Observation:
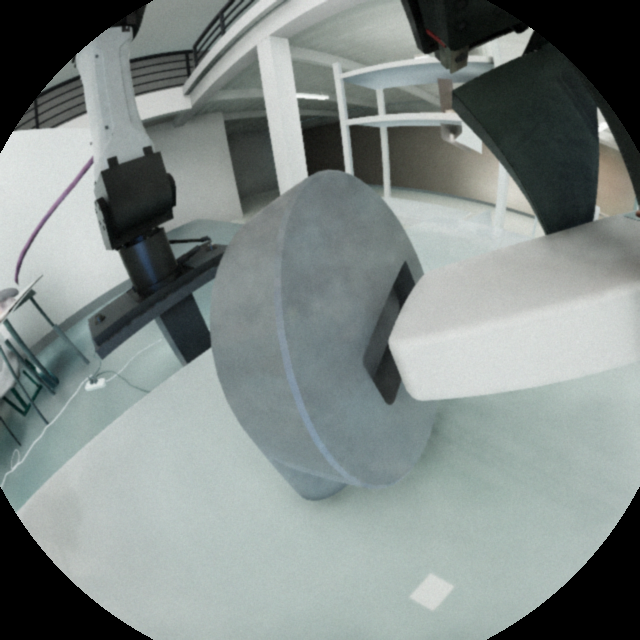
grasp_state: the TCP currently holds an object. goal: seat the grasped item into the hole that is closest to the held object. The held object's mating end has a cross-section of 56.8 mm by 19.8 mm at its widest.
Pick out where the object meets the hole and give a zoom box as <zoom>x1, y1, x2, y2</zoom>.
<zoom>260, 190, 600, 530</zoom>
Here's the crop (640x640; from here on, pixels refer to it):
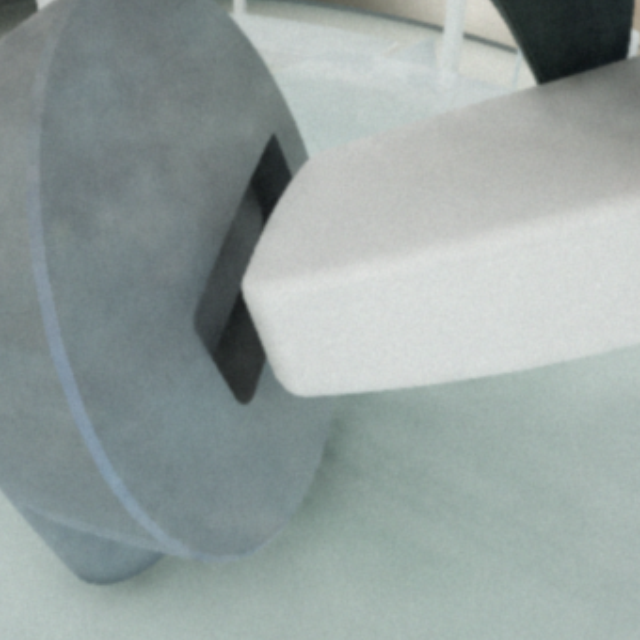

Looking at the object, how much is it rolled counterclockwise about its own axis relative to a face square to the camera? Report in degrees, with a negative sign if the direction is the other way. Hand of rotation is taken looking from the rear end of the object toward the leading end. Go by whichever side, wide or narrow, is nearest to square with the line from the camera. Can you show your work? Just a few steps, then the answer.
Across its leading end, its midline runs from (273, 201) to (306, 296)
Square to the camera, that would run from (279, 197) to (301, 304)
So it's rolled about 24° counterclockwise
Answer: 24

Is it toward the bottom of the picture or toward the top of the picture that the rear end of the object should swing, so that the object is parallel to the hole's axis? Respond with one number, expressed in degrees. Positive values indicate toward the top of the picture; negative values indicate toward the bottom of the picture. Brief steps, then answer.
Leading end at (291, 250)
50 mm back along its center line: (579, 182)
If it were straight, that would be at (581, 190)
The difference has a component of 8.5 px toward the top of the picture
At about 6.9 px/mm, that's 8.5 / 6.9 = 1.2 mm
Its rear end leans asin(1.2 / 50) = 1° that way, so its leading end points toward the bottom of the picture
Answer: -1

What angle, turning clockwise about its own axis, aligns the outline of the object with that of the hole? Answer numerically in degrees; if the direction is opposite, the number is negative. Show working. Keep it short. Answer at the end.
Across its leading end, its midline runs from (273, 201) to (306, 296)
Matched to the hole, that would run from (271, 205) to (307, 291)
So it's rolled about 9° clockwise
Answer: -9

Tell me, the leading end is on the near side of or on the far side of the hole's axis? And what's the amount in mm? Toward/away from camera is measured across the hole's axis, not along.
Near side, 0.1 mm
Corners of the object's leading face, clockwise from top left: (298, 158), (324, 235), (270, 397), (225, 280)
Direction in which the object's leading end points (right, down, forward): [-0.75, 0.20, 0.63]
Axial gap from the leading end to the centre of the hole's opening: 4.3 mm
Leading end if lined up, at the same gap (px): (289, 240)
